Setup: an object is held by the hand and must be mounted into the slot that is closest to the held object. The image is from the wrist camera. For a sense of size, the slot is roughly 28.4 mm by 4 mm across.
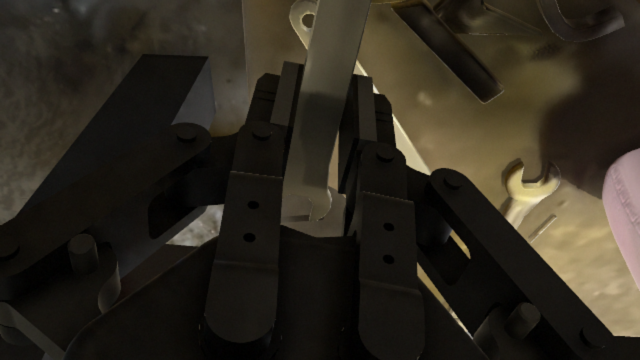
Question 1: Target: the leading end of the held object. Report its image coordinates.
[294, 217]

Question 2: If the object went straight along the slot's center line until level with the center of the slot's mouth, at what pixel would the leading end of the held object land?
[296, 226]

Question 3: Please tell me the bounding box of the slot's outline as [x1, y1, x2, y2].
[260, 213, 324, 224]

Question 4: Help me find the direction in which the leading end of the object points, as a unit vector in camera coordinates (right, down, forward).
[-0.18, 0.68, 0.71]

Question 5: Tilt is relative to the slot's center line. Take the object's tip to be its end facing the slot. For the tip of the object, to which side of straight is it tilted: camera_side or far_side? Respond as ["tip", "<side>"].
["tip", "far_side"]

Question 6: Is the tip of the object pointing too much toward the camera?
No

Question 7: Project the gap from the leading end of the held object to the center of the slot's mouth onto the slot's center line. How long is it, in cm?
0.56 cm

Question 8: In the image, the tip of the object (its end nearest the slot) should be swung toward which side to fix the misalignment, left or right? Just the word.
right

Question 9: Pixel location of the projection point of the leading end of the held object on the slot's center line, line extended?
[289, 209]

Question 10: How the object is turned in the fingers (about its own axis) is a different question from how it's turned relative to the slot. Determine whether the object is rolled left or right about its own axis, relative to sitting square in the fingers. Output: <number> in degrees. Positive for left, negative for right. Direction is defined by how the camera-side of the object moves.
+1

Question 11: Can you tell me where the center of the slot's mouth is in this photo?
[292, 219]

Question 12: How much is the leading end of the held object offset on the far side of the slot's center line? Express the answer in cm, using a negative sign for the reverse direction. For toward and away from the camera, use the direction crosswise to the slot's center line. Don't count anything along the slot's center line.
-0.53
